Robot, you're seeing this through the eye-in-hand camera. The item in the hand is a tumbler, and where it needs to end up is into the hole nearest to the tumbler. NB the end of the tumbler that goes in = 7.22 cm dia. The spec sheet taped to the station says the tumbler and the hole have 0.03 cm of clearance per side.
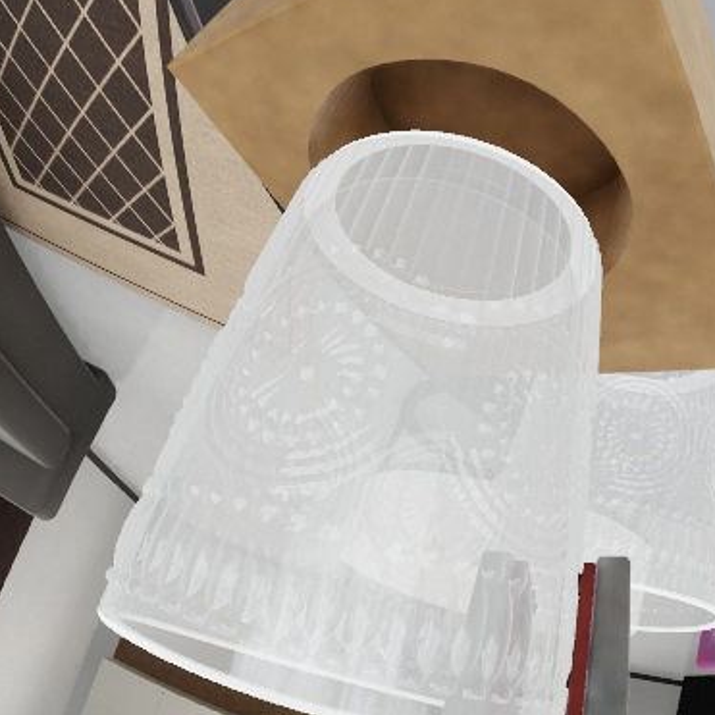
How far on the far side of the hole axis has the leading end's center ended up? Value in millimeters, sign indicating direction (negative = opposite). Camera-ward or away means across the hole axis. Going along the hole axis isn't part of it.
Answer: 8.9
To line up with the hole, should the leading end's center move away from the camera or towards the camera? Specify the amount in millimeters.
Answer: towards, 8.9 mm
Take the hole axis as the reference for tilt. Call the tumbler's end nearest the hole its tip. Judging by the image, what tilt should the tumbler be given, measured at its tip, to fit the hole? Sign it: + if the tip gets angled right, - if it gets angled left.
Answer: 4.7°
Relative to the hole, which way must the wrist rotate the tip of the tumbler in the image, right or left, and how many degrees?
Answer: Right, 4.7 degrees
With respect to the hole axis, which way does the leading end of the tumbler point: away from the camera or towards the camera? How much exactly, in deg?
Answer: towards, 1.2°
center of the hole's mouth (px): [462, 201]
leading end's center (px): [450, 232]
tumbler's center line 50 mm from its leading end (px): [390, 442]
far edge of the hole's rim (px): [427, 286]
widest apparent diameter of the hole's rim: 337 px
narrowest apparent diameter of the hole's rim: 225 px
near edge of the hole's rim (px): [514, 76]
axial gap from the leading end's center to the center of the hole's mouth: 2.1 mm
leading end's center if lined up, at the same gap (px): [459, 208]
